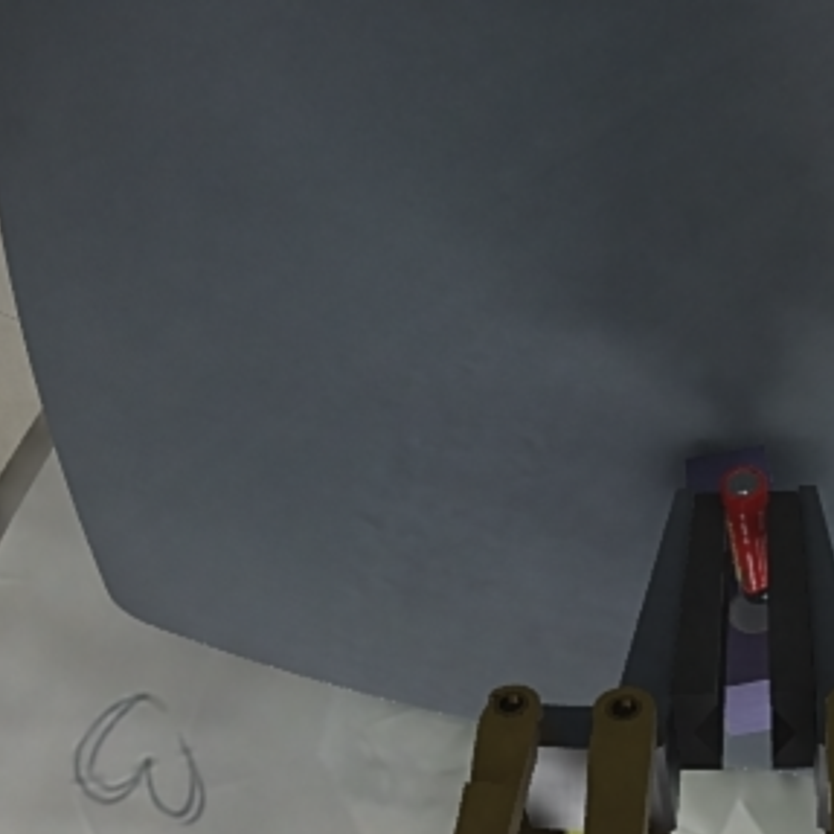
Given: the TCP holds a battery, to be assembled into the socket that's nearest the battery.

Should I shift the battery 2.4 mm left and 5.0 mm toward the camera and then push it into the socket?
Yes. It's already straight, so go ahead.

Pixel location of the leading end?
(759, 590)

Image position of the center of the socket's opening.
(753, 610)

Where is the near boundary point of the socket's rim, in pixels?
(756, 629)

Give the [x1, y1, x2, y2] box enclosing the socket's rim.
[731, 592, 776, 629]

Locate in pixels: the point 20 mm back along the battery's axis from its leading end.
(752, 546)

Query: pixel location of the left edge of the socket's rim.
(731, 614)

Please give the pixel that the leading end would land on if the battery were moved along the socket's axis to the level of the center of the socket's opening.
(760, 593)

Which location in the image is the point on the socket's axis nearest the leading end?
(753, 608)
